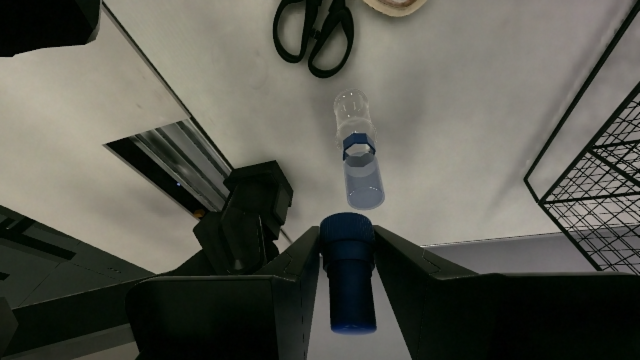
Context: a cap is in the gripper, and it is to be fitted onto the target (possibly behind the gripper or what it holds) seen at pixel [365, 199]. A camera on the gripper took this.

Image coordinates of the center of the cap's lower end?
[345, 226]
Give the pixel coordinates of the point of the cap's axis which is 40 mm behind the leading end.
[352, 315]
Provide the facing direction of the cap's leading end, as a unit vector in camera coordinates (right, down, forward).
[0.02, -0.72, 0.70]
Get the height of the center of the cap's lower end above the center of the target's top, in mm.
11.6 mm
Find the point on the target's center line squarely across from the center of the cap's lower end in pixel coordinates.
[368, 217]
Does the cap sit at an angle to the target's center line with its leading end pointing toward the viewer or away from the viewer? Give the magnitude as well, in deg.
Toward, 1 degree
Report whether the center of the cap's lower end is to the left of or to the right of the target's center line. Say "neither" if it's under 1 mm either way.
Left
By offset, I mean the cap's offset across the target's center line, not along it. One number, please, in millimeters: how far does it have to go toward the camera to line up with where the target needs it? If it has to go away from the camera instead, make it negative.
+6.9 mm
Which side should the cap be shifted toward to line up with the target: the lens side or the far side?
the lens side
